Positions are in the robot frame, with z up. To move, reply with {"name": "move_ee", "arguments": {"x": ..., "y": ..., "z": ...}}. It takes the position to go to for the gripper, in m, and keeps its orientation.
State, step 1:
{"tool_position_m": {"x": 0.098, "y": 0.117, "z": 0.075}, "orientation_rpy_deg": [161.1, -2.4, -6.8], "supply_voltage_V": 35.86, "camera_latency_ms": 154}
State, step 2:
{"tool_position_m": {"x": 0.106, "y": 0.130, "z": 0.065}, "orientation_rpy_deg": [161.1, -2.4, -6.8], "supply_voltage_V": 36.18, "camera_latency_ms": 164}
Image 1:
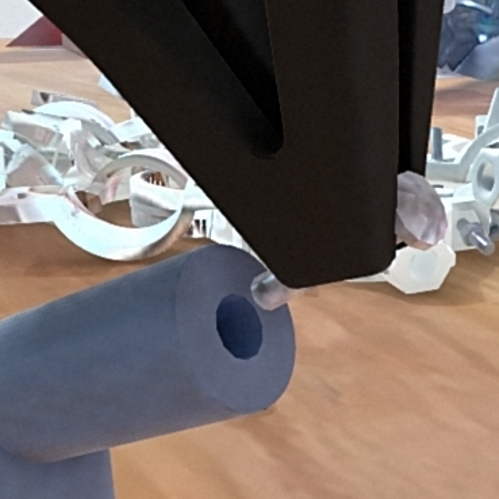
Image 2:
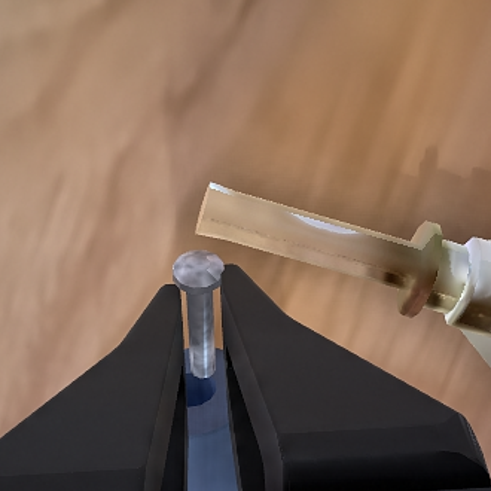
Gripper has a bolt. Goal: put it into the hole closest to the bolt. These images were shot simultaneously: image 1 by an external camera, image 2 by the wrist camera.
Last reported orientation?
[161.1, -2.4, -6.8]
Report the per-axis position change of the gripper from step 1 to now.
{"x": 0.008, "y": 0.013, "z": -0.010}
